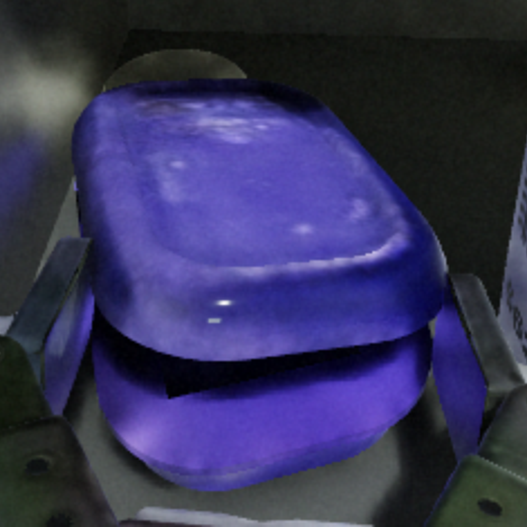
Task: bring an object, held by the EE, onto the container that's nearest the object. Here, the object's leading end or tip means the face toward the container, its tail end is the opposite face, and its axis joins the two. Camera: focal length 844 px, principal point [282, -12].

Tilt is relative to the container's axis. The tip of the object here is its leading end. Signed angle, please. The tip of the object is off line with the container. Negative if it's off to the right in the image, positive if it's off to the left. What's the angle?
5°

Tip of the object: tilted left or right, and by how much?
Left by 5°

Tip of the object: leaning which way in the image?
Left

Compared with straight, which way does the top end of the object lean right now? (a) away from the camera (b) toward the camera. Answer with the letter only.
a

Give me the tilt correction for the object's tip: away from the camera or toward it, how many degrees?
Away from the camera, 13°
